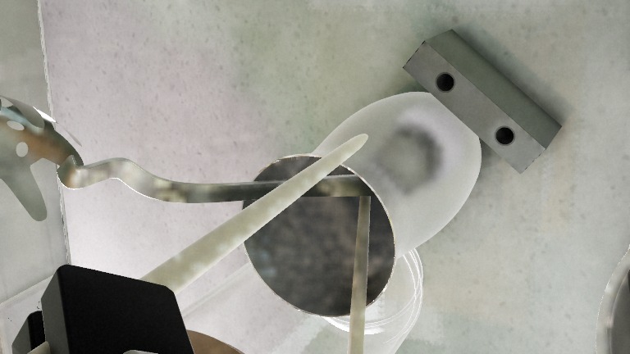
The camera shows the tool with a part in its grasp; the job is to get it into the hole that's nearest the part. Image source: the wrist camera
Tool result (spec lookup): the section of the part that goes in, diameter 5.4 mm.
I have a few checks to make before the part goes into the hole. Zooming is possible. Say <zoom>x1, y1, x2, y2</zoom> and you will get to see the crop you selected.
<zoom>320, 20, 510, 210</zoom>
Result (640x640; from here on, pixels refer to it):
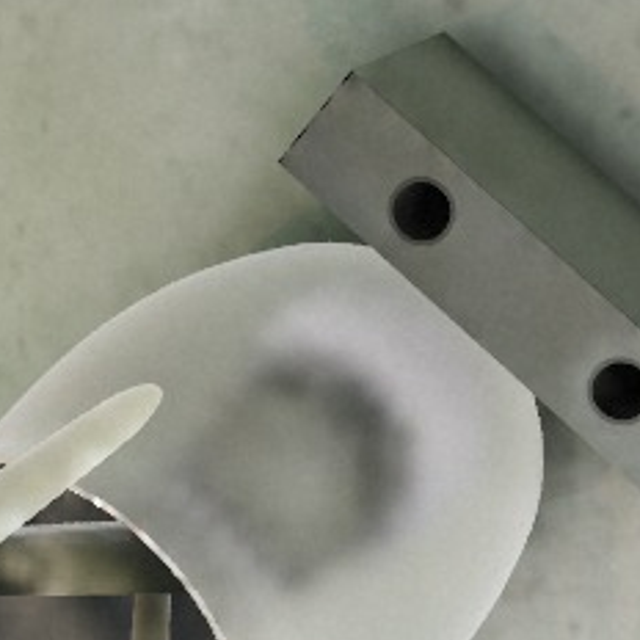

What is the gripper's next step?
Swing the part's tail end 10° left and 6° down in the image, pivoting on its leading end. Shift the part 3.3 mm up in the image. Then slide it straight in.
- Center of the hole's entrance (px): (421, 211)
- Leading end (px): (153, 393)
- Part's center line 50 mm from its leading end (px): (54, 465)
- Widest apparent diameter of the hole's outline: 60 px
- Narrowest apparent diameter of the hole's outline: 57 px
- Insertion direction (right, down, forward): [0.44, -0.28, 0.85]
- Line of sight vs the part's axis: 15°
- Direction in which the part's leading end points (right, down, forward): [0.28, -0.21, 0.94]
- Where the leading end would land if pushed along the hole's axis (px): (412, 230)
